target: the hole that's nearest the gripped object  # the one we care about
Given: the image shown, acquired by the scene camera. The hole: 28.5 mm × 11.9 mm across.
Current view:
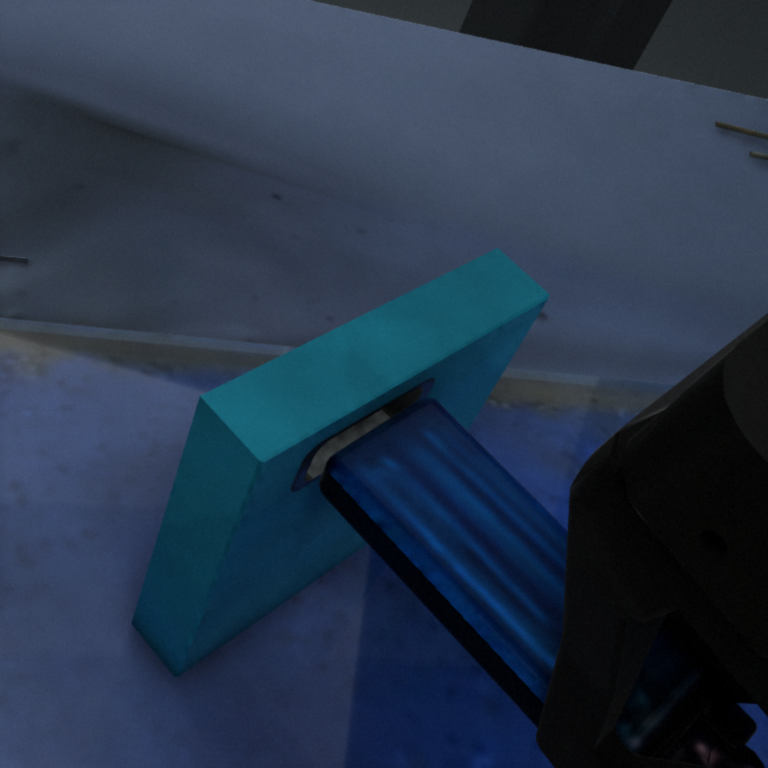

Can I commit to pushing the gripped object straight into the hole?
No. Turn the gripped object 5° clockwise, as seen from its back end. Then guide it straight in.
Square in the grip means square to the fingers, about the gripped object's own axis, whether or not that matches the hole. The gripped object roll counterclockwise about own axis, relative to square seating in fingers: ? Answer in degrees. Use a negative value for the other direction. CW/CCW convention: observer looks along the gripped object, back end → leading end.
2
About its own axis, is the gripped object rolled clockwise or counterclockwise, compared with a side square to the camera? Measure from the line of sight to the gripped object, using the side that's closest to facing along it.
clockwise
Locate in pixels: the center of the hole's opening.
[365, 433]
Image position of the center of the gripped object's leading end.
[371, 436]
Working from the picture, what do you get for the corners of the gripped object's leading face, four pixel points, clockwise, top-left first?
[322, 456], [429, 387], [414, 419], [311, 487]
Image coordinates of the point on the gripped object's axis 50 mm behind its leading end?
[570, 643]
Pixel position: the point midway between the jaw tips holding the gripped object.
[617, 714]
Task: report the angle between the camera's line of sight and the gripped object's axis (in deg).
73°
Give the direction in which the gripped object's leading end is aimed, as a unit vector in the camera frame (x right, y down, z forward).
[-0.67, -0.67, 0.32]
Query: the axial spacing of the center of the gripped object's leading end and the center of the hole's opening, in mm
1.3 mm
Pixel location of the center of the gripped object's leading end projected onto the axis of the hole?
[370, 438]
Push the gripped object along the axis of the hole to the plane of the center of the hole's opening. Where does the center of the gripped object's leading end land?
[366, 431]
